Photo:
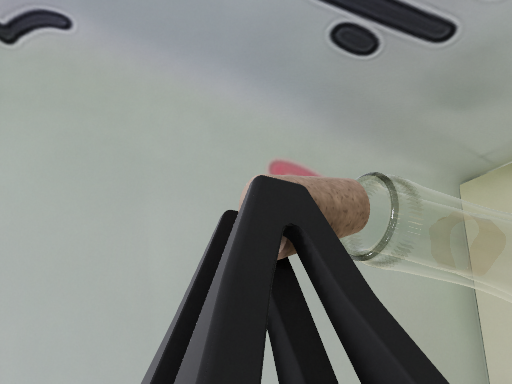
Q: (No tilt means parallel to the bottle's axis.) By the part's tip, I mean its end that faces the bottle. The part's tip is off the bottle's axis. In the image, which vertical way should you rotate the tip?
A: Down
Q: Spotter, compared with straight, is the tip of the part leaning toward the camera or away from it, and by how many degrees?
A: Away from the camera, 12°
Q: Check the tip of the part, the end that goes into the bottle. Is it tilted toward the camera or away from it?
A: Away from it
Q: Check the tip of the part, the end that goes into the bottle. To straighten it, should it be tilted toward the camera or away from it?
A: Toward the camera
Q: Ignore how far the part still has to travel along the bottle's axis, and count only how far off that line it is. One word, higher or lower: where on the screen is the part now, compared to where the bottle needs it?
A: higher
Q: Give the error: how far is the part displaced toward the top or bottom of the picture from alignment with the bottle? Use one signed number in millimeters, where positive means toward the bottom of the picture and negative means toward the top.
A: -1.8 mm
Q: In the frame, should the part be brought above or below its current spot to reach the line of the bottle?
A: Below
